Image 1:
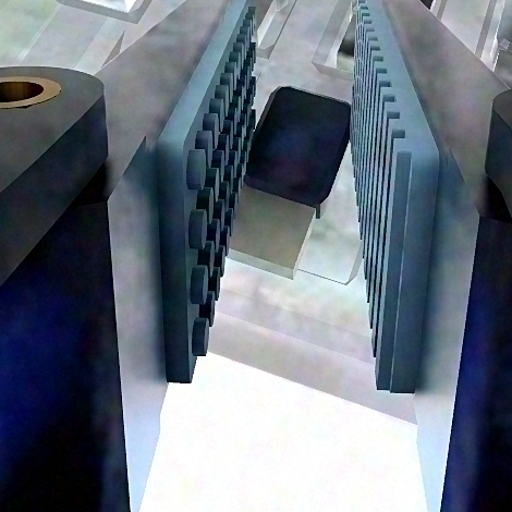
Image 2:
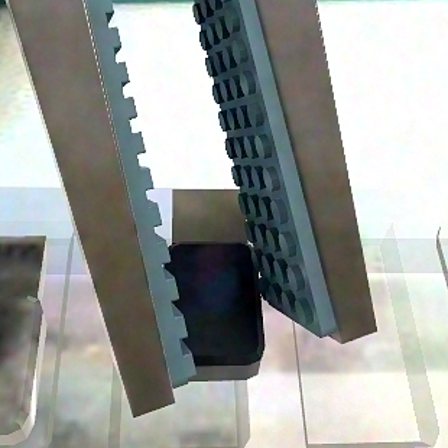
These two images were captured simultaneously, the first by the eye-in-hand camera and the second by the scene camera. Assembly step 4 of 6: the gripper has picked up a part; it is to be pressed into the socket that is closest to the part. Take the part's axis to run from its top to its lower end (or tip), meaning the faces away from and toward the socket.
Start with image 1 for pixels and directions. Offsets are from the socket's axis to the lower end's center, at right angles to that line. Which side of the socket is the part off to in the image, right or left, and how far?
Left, 6.0 mm
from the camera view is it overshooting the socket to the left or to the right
to the left
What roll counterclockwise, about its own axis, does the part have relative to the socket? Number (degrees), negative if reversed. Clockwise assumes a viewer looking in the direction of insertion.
0
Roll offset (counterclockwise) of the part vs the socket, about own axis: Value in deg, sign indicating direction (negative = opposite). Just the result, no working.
0
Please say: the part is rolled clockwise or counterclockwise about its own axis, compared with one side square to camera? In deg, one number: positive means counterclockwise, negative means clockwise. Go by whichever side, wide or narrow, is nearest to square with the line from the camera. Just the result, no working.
-21
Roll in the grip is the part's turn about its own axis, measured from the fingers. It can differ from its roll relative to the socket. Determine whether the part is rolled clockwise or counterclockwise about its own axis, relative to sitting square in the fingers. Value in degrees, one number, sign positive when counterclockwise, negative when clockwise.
-17
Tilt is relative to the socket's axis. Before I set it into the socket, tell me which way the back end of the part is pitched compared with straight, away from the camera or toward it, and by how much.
Toward the camera by 4°
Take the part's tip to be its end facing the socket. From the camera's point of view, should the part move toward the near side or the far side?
Toward the far side.
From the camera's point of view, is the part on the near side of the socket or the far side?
The near side.
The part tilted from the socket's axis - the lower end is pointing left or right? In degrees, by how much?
0 deg
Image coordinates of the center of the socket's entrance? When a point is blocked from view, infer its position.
(326, 172)
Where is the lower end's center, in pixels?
(288, 187)
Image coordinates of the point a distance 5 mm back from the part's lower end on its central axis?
(287, 173)
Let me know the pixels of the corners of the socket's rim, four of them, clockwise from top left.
(303, 78), (411, 107), (353, 285), (229, 246)
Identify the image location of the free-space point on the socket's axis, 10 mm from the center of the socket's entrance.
(328, 137)
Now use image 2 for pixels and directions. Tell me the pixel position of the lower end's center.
(209, 287)
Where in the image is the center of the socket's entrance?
(180, 325)
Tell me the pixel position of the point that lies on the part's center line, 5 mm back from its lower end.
(210, 271)
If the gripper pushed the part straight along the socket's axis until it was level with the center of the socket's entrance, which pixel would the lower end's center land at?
(208, 290)
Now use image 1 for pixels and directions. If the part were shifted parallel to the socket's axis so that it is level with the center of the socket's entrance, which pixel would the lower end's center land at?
(288, 191)
